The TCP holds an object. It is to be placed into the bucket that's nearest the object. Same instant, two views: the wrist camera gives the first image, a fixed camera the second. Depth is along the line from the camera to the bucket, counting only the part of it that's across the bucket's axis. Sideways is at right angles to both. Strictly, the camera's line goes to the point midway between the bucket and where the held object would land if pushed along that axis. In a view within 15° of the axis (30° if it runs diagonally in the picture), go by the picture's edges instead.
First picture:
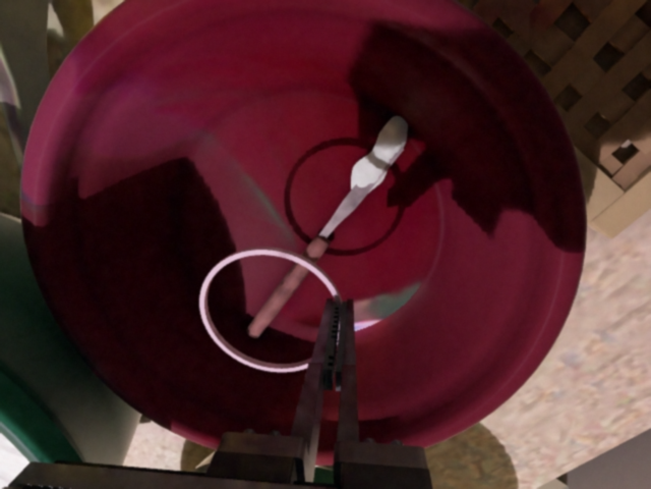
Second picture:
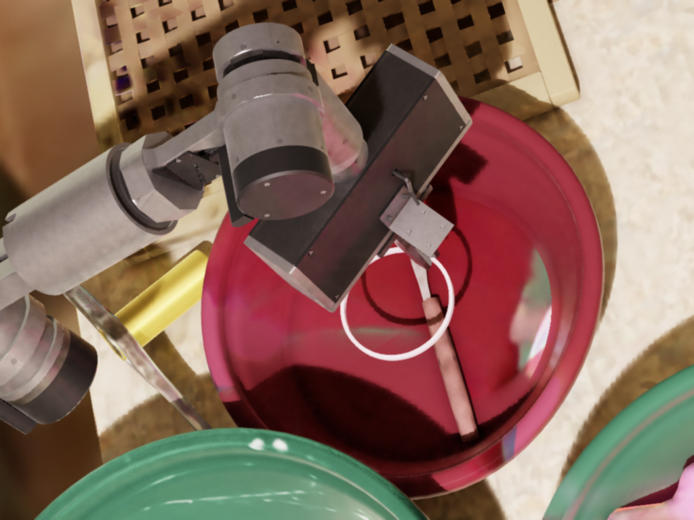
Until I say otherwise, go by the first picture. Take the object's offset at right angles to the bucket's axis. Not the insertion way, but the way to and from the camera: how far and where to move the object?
14 mm closer to the camera

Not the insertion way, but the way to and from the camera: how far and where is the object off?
14 mm too far from the camera

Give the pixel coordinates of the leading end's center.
(272, 312)

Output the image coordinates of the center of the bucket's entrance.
(285, 292)

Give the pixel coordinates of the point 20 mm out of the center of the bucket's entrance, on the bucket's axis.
(278, 312)

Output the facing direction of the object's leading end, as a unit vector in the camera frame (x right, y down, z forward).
[0.10, -0.40, 0.91]

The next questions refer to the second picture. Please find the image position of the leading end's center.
(397, 304)

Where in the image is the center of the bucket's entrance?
(393, 288)

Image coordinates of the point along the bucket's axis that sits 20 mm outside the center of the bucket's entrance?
(385, 279)

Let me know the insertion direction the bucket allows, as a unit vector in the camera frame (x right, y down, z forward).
[0.32, 0.35, 0.88]

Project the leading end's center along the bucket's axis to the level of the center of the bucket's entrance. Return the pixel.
(399, 305)

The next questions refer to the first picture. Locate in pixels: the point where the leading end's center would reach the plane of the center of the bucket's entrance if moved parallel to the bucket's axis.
(273, 308)

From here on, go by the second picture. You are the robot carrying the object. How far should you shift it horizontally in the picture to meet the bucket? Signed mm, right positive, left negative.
-4 mm

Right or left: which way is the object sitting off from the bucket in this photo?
right

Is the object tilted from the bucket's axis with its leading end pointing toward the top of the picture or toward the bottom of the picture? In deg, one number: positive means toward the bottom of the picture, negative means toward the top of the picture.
-1

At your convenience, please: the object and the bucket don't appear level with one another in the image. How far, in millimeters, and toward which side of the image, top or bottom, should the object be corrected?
Toward the top, 14 mm

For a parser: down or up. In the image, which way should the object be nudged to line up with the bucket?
up
